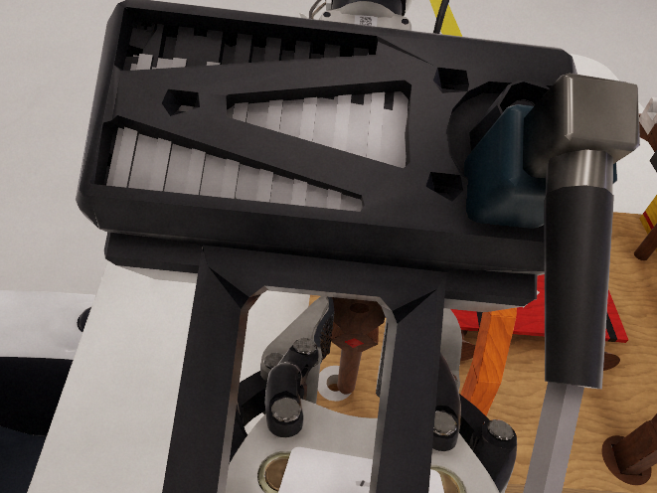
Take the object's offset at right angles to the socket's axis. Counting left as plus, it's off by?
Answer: -6.8 mm
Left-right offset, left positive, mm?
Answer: -6.8 mm
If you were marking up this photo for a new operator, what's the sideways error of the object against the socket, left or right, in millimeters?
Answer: Right, 6.8 mm
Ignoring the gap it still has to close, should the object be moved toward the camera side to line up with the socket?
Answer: No
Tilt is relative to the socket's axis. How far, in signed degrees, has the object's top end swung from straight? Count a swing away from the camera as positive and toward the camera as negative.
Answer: -5.1°
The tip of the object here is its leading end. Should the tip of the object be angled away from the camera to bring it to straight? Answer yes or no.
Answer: no
